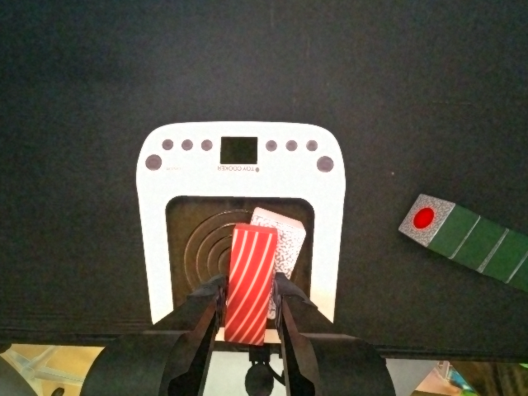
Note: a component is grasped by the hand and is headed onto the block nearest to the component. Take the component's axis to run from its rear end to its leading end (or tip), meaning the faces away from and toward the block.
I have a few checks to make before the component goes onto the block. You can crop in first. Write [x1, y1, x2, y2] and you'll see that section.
[140, 150, 360, 370]
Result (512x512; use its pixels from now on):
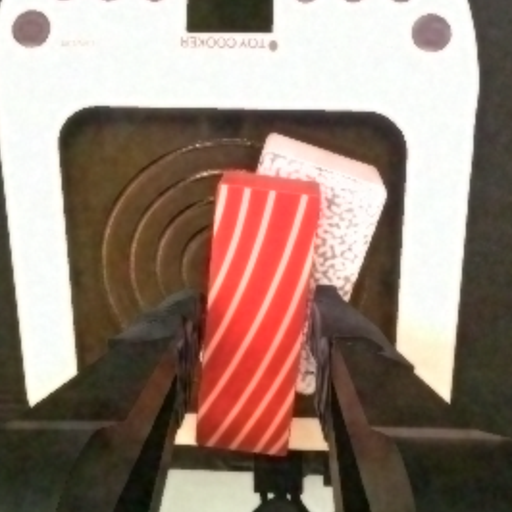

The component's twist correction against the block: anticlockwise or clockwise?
The twist correction is clockwise.

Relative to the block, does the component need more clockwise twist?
Yes.

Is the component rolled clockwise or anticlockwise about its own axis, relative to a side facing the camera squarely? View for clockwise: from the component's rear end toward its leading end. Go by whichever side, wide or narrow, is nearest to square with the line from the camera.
Anticlockwise

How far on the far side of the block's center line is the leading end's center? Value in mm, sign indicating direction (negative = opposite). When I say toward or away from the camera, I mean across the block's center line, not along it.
2.5

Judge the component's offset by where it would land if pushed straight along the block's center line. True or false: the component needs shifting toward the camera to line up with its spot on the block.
True

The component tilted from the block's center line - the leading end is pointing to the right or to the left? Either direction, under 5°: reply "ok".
ok
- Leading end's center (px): (258, 305)
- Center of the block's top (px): (289, 279)
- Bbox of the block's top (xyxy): [195, 147, 392, 399]
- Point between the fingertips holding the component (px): (256, 300)
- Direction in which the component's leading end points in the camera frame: [0.04, -0.20, 0.98]
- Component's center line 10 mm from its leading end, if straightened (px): (254, 327)
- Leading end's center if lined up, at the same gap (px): (287, 300)
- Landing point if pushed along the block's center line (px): (261, 283)
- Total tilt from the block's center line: 0°
